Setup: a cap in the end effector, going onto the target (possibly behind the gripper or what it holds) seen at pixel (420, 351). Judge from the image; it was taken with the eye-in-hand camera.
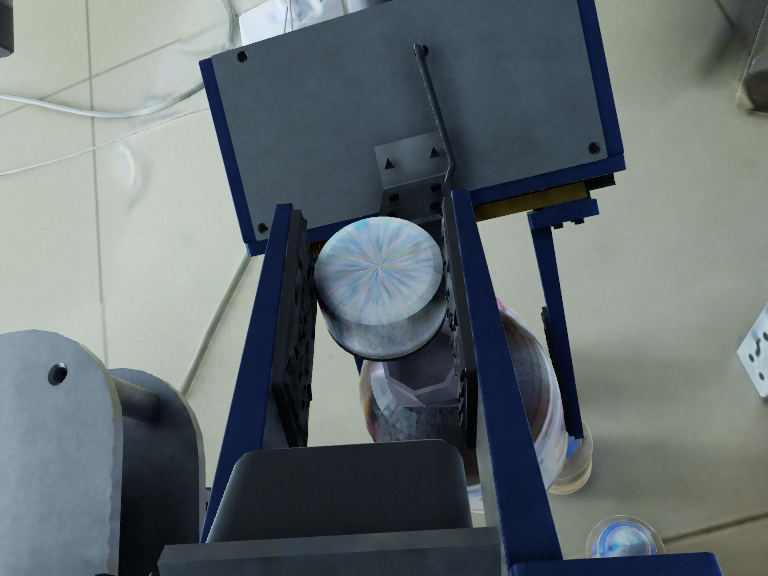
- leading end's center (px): (385, 305)
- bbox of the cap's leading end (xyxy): [323, 254, 447, 361]
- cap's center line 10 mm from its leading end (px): (380, 284)
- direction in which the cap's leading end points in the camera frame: [0.10, 0.52, 0.85]
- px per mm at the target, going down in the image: 3.2
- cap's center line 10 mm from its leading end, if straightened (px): (373, 291)
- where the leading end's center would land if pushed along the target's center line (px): (416, 344)
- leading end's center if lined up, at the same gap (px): (389, 313)

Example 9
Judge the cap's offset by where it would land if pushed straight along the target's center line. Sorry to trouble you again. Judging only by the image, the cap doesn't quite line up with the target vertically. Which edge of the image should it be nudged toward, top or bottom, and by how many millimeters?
Bottom, 2.4 mm

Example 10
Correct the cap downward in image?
Yes

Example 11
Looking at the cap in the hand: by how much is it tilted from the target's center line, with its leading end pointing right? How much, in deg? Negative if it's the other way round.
-10.6

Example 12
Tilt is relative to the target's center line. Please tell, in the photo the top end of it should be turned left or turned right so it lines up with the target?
left

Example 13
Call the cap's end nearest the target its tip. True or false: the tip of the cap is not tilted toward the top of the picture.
True

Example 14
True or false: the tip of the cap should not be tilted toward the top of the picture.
False
